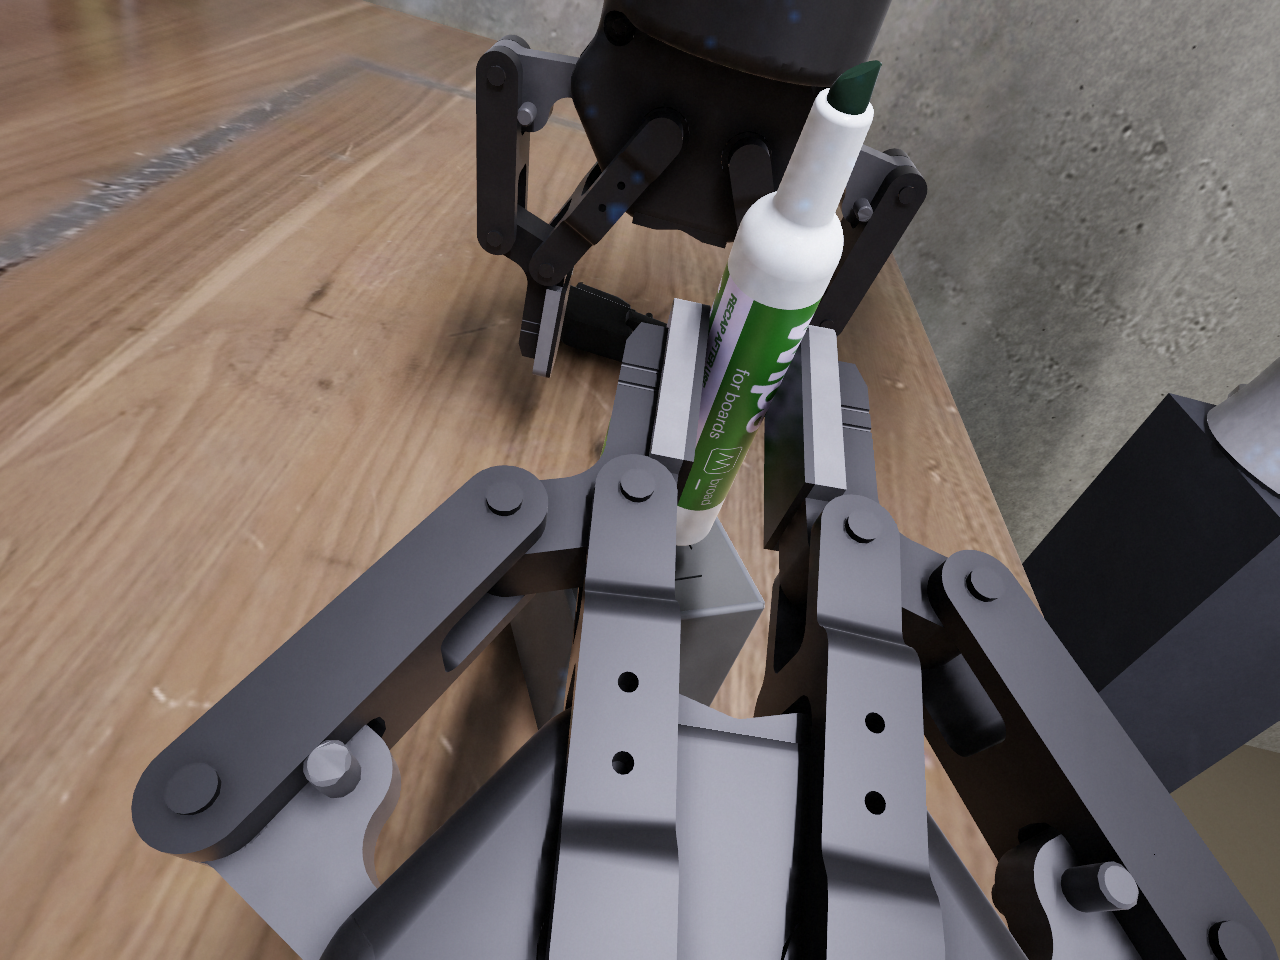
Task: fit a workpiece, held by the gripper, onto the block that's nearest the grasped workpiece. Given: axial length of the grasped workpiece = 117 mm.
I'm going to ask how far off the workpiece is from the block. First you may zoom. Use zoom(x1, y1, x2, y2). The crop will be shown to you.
zoom(420, 320, 990, 890)
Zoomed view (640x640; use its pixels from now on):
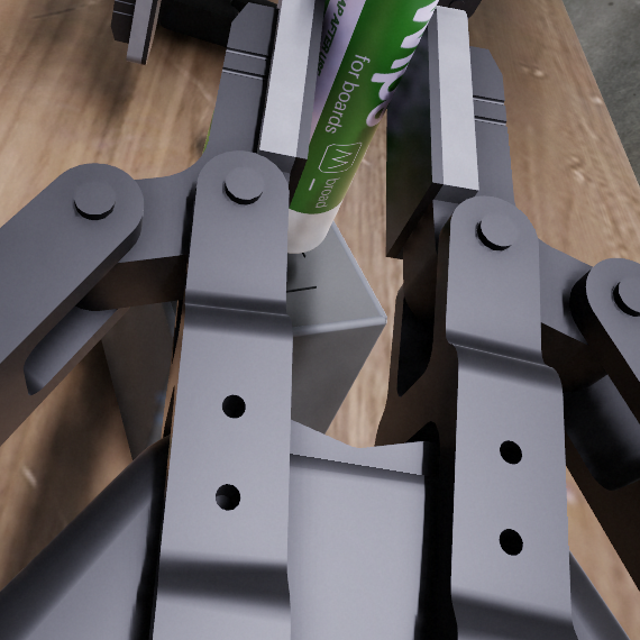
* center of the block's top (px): (251, 248)
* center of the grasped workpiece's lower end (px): (289, 218)
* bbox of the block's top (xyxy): [120, 170, 391, 350]
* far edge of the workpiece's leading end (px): (301, 187)
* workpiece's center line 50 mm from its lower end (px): (344, 83)
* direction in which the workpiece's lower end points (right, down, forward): [-0.15, 0.52, 0.84]
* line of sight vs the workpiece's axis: 31°
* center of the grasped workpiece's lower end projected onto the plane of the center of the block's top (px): (270, 268)
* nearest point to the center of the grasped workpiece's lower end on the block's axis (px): (269, 198)
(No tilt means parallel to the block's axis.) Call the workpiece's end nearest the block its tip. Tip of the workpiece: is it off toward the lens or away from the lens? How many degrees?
Away from the lens, 18°
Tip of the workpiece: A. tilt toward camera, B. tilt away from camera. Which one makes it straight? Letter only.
A
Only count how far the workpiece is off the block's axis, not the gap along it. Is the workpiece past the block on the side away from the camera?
No
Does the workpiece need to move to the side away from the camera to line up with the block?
Yes
